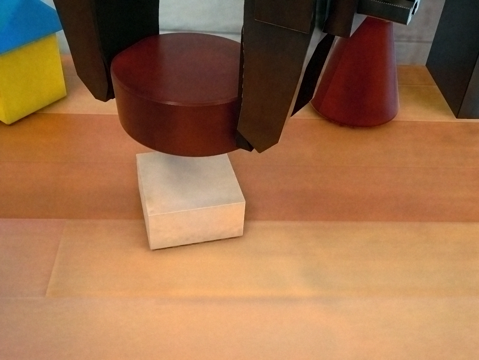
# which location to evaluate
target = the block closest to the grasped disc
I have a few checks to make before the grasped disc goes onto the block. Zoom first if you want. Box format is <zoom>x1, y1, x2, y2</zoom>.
<zoom>40, 40, 320, 320</zoom>
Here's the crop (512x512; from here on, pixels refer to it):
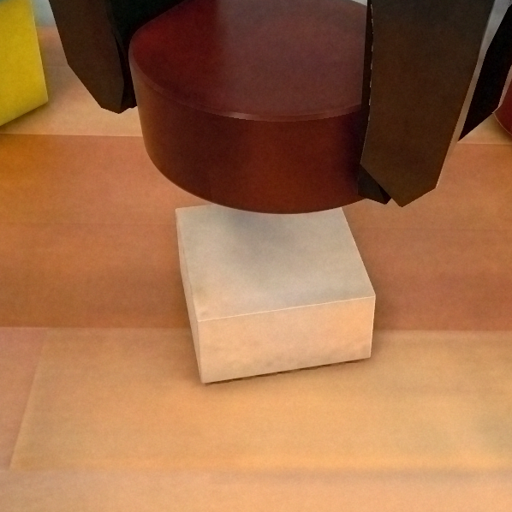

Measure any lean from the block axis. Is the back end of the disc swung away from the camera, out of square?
Yes

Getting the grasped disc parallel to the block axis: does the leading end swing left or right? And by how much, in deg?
1° right

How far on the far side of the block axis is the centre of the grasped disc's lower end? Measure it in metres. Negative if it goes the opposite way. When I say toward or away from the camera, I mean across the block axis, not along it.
-0.0045

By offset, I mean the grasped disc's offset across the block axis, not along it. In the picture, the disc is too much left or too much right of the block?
Too much right

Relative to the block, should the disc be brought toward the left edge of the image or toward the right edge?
It should be brought toward the left edge.

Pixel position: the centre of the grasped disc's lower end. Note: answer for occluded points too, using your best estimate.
[280, 139]

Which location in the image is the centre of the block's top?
[271, 249]

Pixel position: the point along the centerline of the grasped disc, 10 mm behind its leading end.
[281, 80]

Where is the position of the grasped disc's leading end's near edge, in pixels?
[281, 218]

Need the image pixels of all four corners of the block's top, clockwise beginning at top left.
[173, 207], [335, 188], [377, 296], [195, 321]

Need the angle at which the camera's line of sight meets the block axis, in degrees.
49

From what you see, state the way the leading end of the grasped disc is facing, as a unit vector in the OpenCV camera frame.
[-0.07, 0.78, 0.62]

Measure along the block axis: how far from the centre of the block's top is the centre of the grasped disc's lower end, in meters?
0.0257 m

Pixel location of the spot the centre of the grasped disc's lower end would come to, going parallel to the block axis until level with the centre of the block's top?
[280, 267]

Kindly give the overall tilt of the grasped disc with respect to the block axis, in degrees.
2
